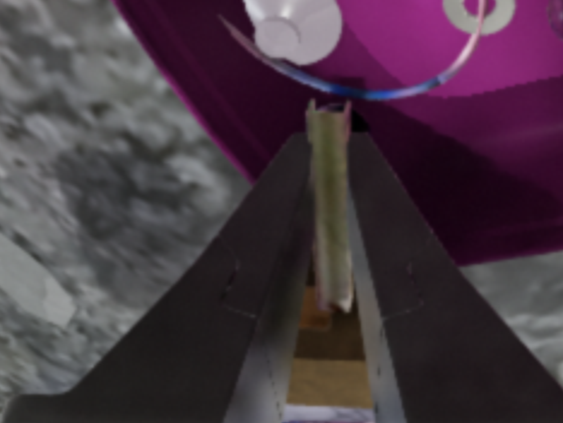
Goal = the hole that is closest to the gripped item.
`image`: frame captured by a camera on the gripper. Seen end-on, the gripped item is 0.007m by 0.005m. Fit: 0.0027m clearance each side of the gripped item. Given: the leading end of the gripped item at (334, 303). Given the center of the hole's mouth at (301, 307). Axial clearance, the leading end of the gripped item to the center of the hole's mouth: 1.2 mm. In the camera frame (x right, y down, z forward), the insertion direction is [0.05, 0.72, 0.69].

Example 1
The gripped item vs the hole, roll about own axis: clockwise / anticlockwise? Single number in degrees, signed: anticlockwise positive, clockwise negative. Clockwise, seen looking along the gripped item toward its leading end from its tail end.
-6.3

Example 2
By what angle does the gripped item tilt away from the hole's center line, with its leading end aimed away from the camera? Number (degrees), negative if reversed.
-9.5

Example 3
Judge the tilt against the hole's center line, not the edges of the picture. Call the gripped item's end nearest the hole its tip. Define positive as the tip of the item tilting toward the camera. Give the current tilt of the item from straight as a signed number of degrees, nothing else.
9.5

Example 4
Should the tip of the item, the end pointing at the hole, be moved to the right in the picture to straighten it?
Yes

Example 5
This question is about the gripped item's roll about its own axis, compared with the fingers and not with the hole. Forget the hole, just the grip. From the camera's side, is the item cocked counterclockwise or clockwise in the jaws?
clockwise

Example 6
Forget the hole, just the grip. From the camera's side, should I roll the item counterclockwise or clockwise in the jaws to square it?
counterclockwise

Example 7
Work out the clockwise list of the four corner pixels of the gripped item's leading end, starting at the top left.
(321, 294), (352, 297), (348, 313), (316, 309)

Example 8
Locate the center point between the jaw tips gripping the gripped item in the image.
(336, 144)

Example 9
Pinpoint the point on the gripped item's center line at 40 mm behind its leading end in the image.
(329, 146)

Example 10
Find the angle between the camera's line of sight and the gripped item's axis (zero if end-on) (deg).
46.1 deg

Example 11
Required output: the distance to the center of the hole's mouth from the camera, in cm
16.6 cm

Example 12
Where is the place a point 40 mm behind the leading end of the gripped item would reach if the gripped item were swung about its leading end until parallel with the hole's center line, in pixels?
(324, 169)

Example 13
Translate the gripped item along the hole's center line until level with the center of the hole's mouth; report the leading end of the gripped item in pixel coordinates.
(334, 306)
